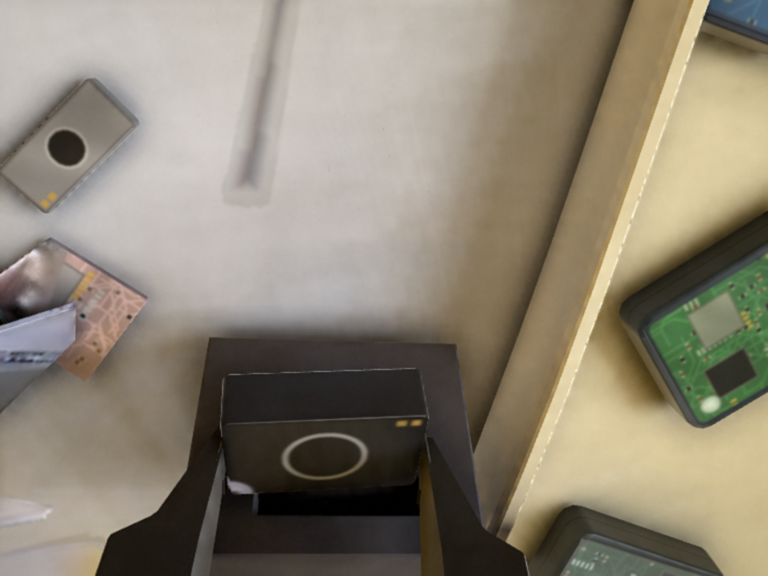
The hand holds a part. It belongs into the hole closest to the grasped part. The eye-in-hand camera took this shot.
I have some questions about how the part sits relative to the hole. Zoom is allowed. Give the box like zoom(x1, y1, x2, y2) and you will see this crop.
zoom(50, 156, 470, 576)
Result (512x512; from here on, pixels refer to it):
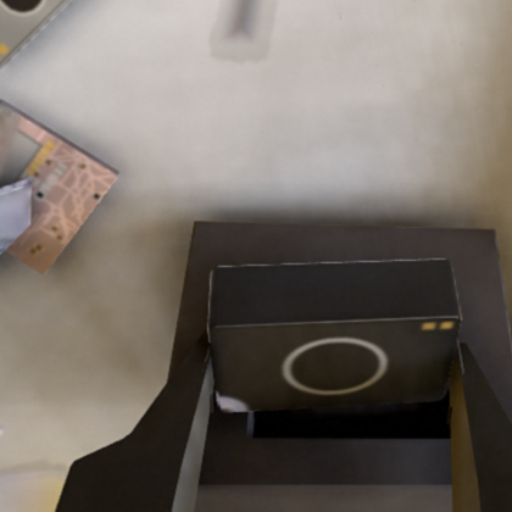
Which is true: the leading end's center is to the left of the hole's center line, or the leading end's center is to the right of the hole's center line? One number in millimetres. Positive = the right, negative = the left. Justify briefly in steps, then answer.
Leading end at (331, 378), hole at (359, 406)
Gap along the axis ≈ 7.7 mm
Pushed straight in, it lands at (330, 403)
Its miss has a component of 29.2 px to the left
Scale that way ≈ 5.93 px/mm
Offset = 29.2 / 5.93 = 4.9 mm
=> -4.9
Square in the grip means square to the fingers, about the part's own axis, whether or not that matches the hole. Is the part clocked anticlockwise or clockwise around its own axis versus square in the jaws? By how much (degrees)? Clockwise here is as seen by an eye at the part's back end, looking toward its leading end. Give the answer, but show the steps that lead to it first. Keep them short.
Across its leading end, its midline runs from (219, 383) to (440, 372)
Square in the fingers, that would run from (220, 373) to (441, 382)
So it's rolled about 6° anticlockwise
=> 6 degrees anticlockwise
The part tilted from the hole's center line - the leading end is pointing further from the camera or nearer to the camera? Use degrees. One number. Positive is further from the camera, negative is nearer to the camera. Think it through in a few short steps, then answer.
Leading end at (331, 378)
20 mm back along its center line: (334, 305)
If it were straight, that would be at (335, 303)
The difference has a component of 2.4 px nearer to the camera
At about 5.48 px/mm, that's 2.4 / 5.48 = 0.4 mm
Its back end leans asin(0.4 / 20) = 1° that way, so its leading end points further from the camera
=> 1
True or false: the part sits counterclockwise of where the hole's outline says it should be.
True.
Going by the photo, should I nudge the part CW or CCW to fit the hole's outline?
Nudge it 4° CW.
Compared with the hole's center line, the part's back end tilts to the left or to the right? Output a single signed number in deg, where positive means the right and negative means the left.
0
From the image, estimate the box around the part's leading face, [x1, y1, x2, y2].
[217, 344, 444, 414]
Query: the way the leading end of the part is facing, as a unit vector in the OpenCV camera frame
[-0.08, 0.70, 0.71]
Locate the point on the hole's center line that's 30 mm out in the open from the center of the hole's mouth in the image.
(369, 297)
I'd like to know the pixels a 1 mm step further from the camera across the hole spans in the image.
5.3
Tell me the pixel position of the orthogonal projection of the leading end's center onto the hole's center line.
(361, 382)
